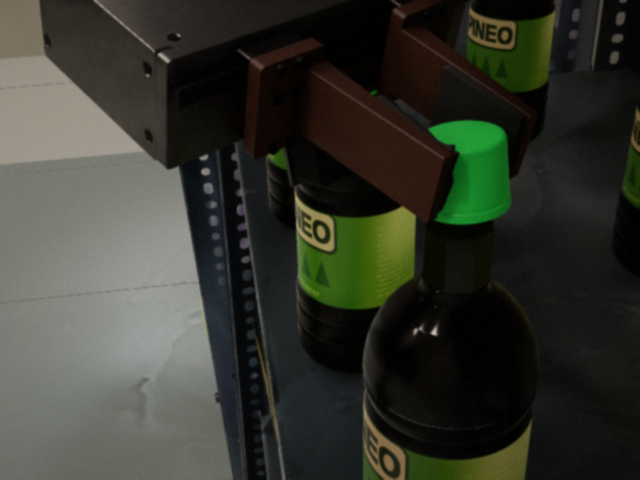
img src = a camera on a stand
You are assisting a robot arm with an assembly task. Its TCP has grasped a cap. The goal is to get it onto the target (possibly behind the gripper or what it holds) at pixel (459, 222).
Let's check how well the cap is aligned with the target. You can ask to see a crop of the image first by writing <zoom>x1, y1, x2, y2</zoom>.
<zoom>350, 90, 540, 280</zoom>
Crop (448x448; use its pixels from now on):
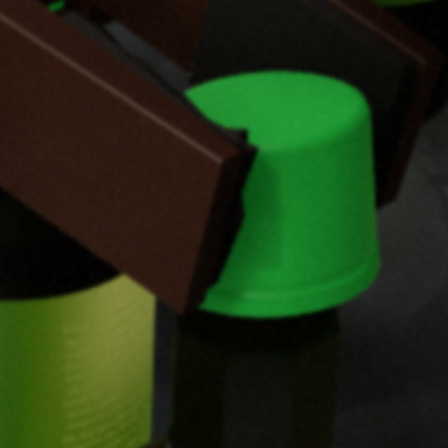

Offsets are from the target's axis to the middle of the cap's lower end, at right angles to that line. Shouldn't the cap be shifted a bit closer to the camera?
Yes

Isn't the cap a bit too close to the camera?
No

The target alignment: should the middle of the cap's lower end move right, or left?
Left

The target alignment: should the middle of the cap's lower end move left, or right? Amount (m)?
Left, 0.0017 m

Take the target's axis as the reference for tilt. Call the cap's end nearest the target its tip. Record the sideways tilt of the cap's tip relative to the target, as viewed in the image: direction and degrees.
Right, 6°

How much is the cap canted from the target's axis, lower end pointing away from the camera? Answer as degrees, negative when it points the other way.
-5

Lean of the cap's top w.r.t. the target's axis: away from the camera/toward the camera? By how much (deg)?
Away, 5 deg

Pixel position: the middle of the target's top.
[257, 312]

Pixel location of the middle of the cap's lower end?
[272, 269]

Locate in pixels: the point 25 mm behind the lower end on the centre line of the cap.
[264, 106]

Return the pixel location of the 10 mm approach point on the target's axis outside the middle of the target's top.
[261, 252]

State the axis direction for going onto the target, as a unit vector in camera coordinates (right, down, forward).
[0.03, 0.83, 0.55]

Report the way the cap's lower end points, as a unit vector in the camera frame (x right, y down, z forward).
[0.11, 0.88, 0.47]

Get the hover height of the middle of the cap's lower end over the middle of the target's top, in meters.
0.0060 m

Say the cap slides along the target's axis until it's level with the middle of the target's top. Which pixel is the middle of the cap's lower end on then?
[269, 304]

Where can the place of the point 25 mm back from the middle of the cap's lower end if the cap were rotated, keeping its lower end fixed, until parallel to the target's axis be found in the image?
[282, 112]
